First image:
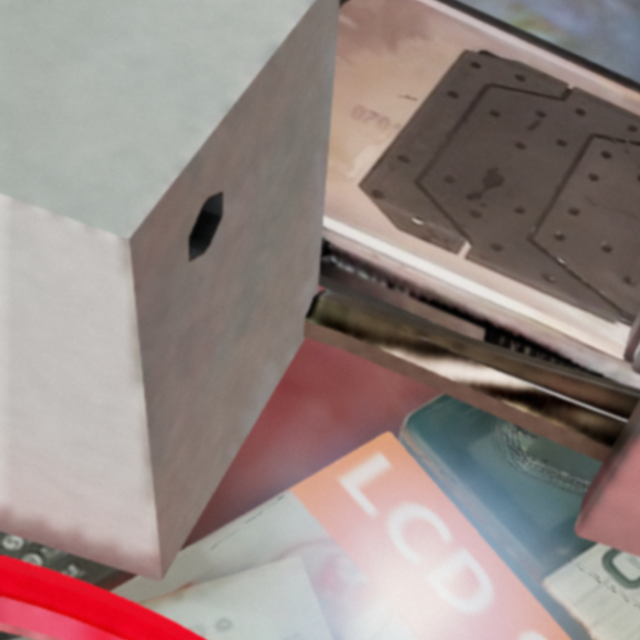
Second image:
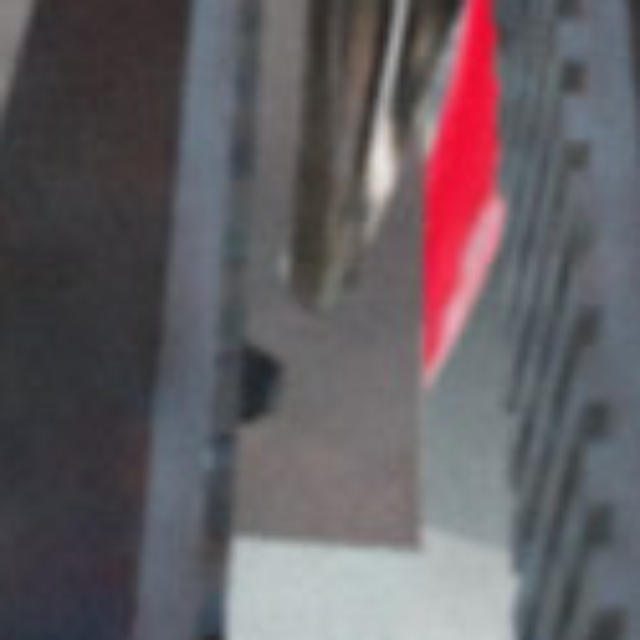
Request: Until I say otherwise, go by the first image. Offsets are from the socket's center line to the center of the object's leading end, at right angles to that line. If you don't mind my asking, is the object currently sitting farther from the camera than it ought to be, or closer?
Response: closer

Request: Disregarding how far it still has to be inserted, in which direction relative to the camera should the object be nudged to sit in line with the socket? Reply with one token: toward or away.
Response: away

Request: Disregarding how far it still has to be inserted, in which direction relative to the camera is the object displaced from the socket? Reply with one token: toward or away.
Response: toward

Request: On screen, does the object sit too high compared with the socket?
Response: No

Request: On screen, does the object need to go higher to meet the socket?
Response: Yes

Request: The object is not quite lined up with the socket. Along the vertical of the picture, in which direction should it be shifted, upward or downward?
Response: Upward
